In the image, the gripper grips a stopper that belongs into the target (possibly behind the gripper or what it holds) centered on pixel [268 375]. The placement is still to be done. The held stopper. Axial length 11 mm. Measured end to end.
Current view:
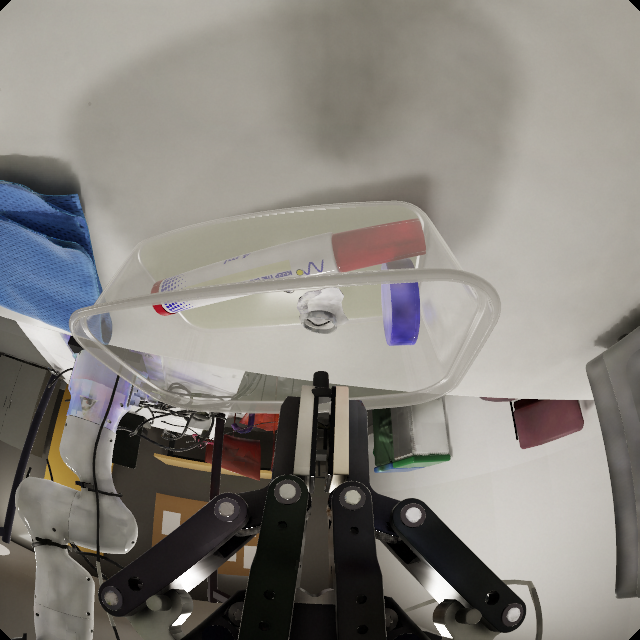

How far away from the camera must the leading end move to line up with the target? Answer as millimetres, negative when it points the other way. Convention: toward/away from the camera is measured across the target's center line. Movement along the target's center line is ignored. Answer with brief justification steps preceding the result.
Leading end at (320, 373), target at (268, 375)
Gap along the axis ≈ 2.6 mm
Pushed straight in, it lands at (321, 367)
Its miss has a component of 11.3 px closer to the camera
Scale that way ≈ 1.01 px/mm
Offset = 11.3 / 1.01 = 11.2 mm
Answer: 11.2
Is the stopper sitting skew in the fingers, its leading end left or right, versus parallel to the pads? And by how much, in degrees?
left, 3°
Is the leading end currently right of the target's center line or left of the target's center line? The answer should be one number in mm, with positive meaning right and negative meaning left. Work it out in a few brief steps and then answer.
Leading end at (320, 373), target at (268, 375)
Gap along the axis ≈ 2.6 mm
Pushed straight in, it lands at (321, 367)
Its miss has a component of 52.0 px right
Scale that way ≈ 2.47 px/mm
Offset = 52.0 / 2.47 = 21.1 mm
Answer: 21.1
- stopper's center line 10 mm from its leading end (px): (321, 397)
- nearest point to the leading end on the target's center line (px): (268, 381)
